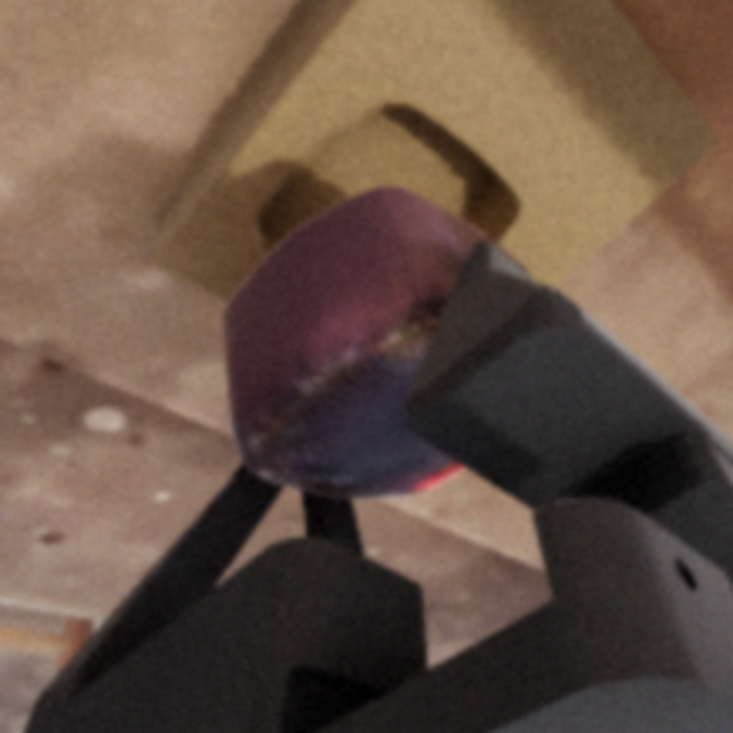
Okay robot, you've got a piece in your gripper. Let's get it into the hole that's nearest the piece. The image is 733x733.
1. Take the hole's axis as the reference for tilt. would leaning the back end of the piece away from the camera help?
no
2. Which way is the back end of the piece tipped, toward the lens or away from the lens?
Away from the lens
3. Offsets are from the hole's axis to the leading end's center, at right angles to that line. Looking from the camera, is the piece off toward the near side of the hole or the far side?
Near side
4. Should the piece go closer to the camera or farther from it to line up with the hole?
Farther
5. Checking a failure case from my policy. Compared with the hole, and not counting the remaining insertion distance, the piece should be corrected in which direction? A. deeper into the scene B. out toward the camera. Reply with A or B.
A
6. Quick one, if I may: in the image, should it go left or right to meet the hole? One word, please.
right
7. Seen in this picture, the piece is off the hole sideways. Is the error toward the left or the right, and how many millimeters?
Toward the left, 9.3 mm
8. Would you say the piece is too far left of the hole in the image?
Yes
